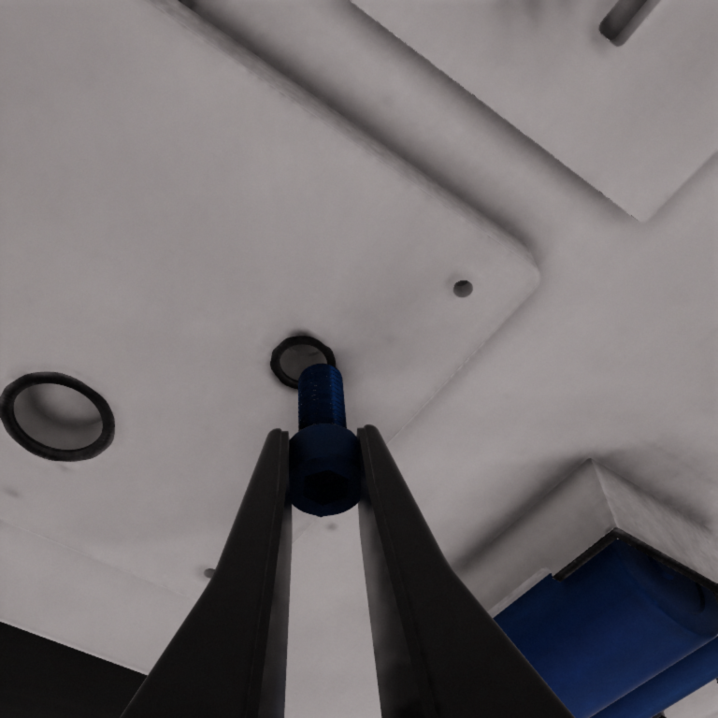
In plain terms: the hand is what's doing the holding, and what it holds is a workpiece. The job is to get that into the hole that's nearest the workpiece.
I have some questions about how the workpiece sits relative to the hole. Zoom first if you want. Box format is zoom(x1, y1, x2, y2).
zoom(210, 280, 430, 500)
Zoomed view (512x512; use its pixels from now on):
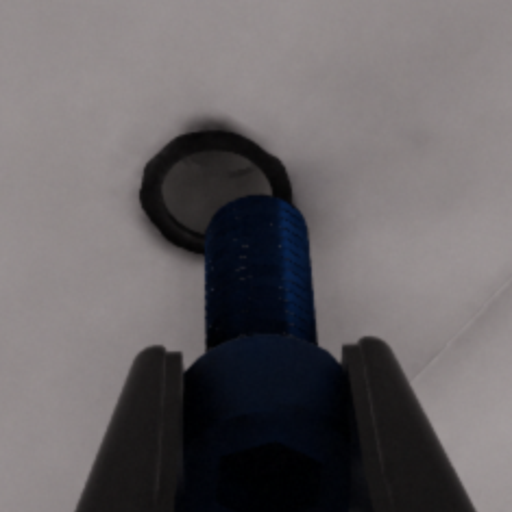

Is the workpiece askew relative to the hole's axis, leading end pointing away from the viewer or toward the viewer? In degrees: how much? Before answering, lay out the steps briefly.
If it were straight, the workpiece would be seen about 36° from end-on
It's seen about 36° from end-on
Its tail end leans 36 - 36 = 0°
=> 0 degrees

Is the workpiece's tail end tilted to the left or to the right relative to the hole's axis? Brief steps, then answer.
Leading end at (256, 232)
20 mm back along its center line: (264, 400)
If it were straight, that would be at (245, 401)
The difference has a component of 19.1 px to the right
At about 14.44 px/mm, that's 19.1 / 14.44 = 1.3 mm
Its tail end leans asin(1.3 / 20) = 4° that way, so its leading end points to the left
=> Right

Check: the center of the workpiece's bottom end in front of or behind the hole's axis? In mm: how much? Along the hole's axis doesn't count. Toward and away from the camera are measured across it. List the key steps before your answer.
Leading end at (256, 232), hole at (216, 196)
Gap along the axis ≈ 1.8 mm
Pushed straight in, it lands at (257, 219)
Its miss has a component of 19.5 px away from the viewer
Scale that way ≈ 10.26 px/mm
Offset = 19.5 / 10.26 = 1.9 mm
=> 1.9 mm behind
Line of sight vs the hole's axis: 35 degrees
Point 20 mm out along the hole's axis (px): (200, 360)
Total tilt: 4 degrees
